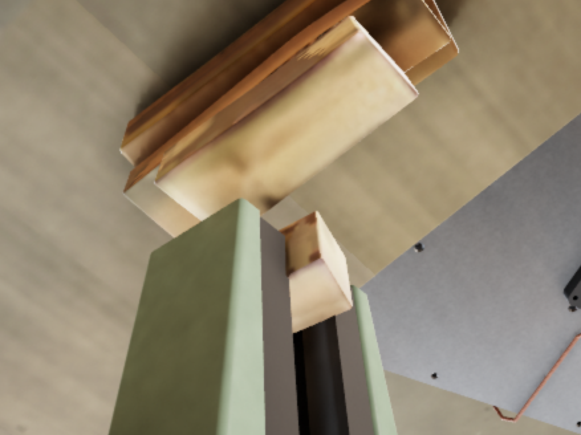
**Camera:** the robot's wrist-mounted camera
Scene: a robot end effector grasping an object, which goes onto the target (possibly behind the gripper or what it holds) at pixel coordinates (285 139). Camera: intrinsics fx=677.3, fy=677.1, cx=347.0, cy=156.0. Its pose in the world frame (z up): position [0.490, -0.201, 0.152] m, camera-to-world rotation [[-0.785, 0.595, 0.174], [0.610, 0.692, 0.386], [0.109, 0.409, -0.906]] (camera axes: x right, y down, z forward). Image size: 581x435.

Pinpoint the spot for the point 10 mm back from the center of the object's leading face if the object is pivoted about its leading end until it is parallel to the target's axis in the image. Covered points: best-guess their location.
(289, 284)
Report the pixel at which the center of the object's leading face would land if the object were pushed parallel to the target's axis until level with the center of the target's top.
(287, 242)
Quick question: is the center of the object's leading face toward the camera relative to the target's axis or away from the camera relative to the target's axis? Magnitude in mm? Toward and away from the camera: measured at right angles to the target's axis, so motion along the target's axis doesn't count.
away, 21.4 mm
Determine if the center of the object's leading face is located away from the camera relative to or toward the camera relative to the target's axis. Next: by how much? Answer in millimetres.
away, 21.4 mm
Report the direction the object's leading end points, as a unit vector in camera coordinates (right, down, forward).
[-0.12, -0.66, 0.74]
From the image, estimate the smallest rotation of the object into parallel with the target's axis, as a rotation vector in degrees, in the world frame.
[14, -10, 0]
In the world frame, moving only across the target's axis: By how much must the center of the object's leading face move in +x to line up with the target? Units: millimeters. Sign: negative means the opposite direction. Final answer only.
-13.6
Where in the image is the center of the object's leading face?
(287, 253)
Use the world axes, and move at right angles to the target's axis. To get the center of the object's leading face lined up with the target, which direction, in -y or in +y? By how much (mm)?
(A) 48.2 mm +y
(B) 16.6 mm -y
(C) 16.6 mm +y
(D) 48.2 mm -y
B
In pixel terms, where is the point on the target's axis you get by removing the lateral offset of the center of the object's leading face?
(286, 148)
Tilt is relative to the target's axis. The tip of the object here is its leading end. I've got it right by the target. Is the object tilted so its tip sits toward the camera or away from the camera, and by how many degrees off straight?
Tip toward the camera, 17°
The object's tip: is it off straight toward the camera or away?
Toward, by 17°.
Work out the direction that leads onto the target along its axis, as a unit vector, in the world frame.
[0.00, 0.00, -1.00]
